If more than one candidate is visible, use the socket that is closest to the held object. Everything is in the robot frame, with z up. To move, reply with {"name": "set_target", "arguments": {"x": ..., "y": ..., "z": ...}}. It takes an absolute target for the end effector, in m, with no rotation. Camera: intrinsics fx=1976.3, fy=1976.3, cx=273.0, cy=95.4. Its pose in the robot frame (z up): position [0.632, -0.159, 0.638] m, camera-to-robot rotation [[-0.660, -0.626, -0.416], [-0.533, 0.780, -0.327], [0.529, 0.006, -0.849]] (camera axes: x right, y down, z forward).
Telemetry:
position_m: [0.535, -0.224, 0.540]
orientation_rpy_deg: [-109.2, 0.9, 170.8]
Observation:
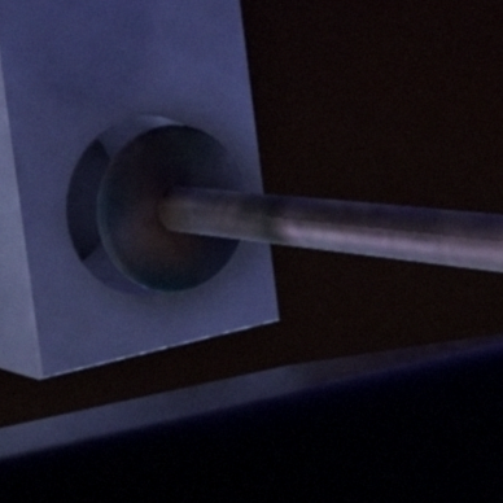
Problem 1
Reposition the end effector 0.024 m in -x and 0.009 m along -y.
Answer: {"name": "set_target", "arguments": {"x": 0.511, "y": -0.233, "z": 0.540}}
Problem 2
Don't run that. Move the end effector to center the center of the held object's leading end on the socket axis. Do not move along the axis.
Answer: {"name": "set_target", "arguments": {"x": 0.533, "y": -0.225, "z": 0.540}}
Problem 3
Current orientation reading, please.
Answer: [-109.2, 0.9, 170.8]
